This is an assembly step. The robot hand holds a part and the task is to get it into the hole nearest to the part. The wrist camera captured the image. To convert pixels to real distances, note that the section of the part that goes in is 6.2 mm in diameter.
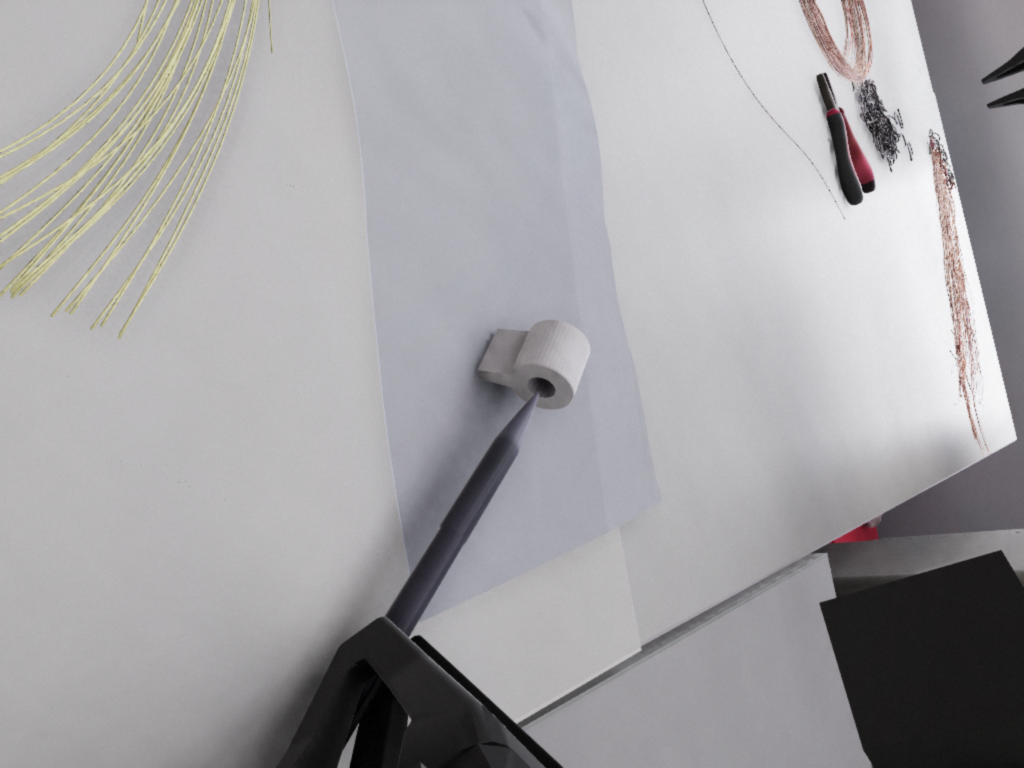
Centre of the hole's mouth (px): (541, 387)
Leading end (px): (538, 392)
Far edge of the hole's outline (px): (537, 396)
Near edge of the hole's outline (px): (544, 378)
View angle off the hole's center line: 52°
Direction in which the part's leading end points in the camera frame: [0.42, -0.66, 0.62]
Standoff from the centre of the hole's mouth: 0.9 mm
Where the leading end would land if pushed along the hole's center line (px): (539, 390)
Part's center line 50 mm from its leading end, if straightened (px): (487, 518)
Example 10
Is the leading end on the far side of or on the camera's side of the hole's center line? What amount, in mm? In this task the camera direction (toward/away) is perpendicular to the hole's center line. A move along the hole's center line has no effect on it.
Far side, 1.5 mm
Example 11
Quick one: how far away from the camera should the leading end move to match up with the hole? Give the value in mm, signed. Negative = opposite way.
-1.5
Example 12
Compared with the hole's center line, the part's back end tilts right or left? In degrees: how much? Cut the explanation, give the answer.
Left, 7°
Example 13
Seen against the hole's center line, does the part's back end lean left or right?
Left
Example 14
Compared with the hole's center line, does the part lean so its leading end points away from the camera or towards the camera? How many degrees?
Away, 1°
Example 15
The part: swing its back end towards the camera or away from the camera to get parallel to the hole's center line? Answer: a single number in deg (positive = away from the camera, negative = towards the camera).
1
